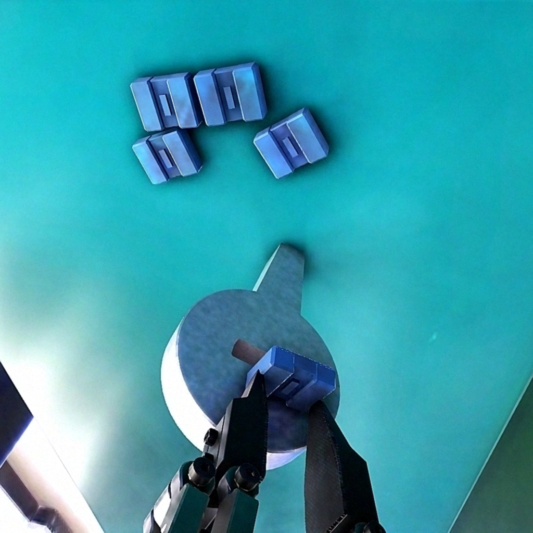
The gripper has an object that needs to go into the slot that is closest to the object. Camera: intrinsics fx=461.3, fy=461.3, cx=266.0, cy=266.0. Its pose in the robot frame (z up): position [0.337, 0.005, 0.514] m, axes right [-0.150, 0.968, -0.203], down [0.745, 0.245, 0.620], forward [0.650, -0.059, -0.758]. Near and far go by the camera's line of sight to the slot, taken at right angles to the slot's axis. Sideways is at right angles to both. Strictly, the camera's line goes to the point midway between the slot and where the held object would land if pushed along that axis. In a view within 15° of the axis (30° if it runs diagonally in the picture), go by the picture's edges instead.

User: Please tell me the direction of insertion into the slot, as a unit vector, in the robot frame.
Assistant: [0.95, -0.32, 0.00]
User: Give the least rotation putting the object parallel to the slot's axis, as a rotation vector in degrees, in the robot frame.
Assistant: [0, -1, 1]
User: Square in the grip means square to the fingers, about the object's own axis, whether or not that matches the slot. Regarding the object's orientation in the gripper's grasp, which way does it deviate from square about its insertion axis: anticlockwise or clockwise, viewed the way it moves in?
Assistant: Anticlockwise
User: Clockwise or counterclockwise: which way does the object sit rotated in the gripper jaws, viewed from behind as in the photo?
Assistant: Counterclockwise
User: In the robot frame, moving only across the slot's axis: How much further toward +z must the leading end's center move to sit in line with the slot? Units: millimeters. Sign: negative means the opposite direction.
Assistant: -13.1
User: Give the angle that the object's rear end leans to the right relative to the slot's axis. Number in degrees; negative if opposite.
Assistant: 1
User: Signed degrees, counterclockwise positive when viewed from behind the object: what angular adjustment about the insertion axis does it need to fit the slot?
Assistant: -7
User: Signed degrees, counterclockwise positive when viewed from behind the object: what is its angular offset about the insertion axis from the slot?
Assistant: +7
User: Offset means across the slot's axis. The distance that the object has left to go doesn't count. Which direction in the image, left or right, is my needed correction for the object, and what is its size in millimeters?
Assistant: Left, 13.2 mm
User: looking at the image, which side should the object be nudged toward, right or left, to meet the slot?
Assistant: left
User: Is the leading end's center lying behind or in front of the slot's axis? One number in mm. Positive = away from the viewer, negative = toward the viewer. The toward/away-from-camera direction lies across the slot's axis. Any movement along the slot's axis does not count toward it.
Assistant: -8.4
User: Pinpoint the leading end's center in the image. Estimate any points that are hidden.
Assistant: (276, 392)
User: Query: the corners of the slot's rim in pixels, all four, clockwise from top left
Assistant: (236, 337), (294, 366), (291, 385), (230, 355)
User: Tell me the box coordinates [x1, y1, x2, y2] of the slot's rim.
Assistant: [230, 337, 294, 385]
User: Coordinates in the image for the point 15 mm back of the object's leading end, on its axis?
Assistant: (294, 376)
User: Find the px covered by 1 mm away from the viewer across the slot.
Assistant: 1.7
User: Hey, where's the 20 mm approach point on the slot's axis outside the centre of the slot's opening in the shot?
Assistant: (285, 337)
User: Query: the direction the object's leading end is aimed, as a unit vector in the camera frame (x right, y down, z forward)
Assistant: [-0.47, 0.61, 0.64]
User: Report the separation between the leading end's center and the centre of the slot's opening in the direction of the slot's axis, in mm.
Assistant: 1.0
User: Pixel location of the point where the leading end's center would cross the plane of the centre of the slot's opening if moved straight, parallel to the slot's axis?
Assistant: (275, 393)
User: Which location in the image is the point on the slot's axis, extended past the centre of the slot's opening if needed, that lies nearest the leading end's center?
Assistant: (264, 359)
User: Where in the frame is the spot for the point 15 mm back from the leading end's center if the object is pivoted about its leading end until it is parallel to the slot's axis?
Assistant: (293, 375)
